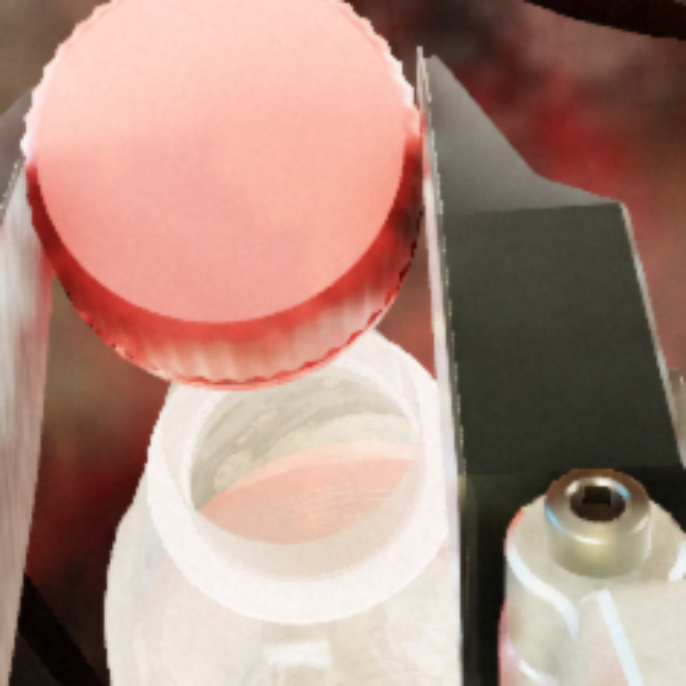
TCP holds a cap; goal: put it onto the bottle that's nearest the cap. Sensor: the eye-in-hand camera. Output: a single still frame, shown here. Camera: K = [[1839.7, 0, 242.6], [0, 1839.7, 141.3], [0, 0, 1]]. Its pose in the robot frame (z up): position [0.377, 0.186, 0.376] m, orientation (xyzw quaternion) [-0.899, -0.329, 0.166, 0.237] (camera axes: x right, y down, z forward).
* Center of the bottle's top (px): (302, 462)
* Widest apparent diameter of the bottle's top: 319 px
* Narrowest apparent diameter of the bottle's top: 294 px
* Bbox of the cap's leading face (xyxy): [51, 37, 419, 392]
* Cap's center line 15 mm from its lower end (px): (221, 152)
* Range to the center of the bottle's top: 19.1 cm
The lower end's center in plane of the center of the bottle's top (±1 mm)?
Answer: No
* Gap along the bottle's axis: 44.8 mm
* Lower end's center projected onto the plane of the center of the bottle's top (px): (298, 428)
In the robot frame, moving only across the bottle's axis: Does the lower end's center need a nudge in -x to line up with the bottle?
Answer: No
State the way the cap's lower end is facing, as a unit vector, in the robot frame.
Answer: [-0.22, 0.12, -0.97]
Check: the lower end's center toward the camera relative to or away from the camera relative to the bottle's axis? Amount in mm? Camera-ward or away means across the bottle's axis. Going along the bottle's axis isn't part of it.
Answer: Away, 3.8 mm
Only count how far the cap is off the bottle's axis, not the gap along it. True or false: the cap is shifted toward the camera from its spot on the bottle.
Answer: False
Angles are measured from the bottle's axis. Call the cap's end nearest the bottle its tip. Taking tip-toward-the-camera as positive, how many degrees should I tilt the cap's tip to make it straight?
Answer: 15 degrees
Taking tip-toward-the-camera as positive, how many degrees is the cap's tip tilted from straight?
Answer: -15 degrees
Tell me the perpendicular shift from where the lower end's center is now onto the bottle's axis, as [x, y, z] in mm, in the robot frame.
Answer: [2.8, -2.6, 0.0]
